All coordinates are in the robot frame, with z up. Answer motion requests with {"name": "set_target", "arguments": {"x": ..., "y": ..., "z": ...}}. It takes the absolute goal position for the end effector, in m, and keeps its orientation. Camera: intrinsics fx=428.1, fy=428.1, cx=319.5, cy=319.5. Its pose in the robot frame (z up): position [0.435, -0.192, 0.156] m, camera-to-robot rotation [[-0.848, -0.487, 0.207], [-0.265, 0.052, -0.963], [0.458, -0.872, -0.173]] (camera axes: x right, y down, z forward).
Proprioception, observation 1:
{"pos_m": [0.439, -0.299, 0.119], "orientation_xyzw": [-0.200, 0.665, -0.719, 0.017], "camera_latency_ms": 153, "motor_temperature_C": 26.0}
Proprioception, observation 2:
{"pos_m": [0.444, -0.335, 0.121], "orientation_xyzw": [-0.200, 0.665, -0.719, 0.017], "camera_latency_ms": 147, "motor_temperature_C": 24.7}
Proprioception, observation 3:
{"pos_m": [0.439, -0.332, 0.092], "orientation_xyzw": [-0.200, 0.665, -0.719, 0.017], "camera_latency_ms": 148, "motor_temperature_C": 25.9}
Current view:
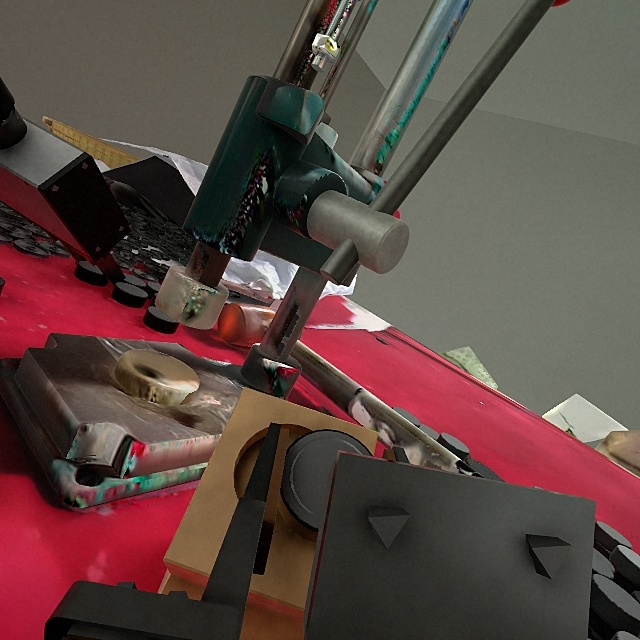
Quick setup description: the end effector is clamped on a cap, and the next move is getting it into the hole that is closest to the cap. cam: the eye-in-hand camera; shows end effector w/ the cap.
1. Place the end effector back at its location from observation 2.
{"name": "set_target", "arguments": {"x": 0.444, "y": -0.335, "z": 0.121}}

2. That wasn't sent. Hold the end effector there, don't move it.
{"name": "set_target", "arguments": {"x": 0.439, "y": -0.332, "z": 0.092}}

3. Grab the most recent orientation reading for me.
[-0.200, 0.665, -0.719, 0.017]
